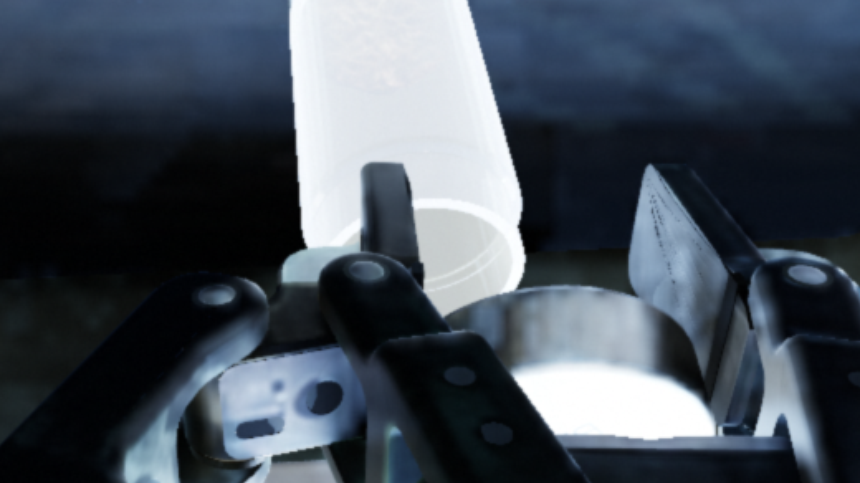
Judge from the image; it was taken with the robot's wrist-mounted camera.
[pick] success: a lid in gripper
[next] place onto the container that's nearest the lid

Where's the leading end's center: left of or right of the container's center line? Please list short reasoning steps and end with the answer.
Leading end at (541, 379), container at (420, 274)
Gap along the axis ≈ 36.0 mm
Pushed straight on, it lands at (499, 211)
Its miss has a component of 89.6 px right
Scale that way ≈ 5.63 px/mm
Offset = 89.6 / 5.63 = 15.9 mm
Answer: Right

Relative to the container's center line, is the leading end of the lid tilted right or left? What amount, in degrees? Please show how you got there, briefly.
Leading end at (541, 379)
10 mm back along its center line: (550, 437)
If it were straight, that would be at (555, 436)
The difference has a component of 5.3 px left
At about 7.14 px/mm, that's 5.3 / 7.14 = 0.7 mm
Its rear end leans asin(0.7 / 10) = 4° that way, so its leading end points right
Answer: 4 deg right

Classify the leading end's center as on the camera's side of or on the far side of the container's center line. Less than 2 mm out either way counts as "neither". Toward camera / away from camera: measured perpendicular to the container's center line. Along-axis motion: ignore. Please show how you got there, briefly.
Leading end at (541, 379), container at (420, 274)
Gap along the axis ≈ 36.0 mm
Pushed straight on, it lands at (499, 211)
Its miss has a component of 45.8 px towards the camera
Scale that way ≈ 3.81 px/mm
Offset = 45.8 / 3.81 = 12.0 mm
Answer: Camera's side
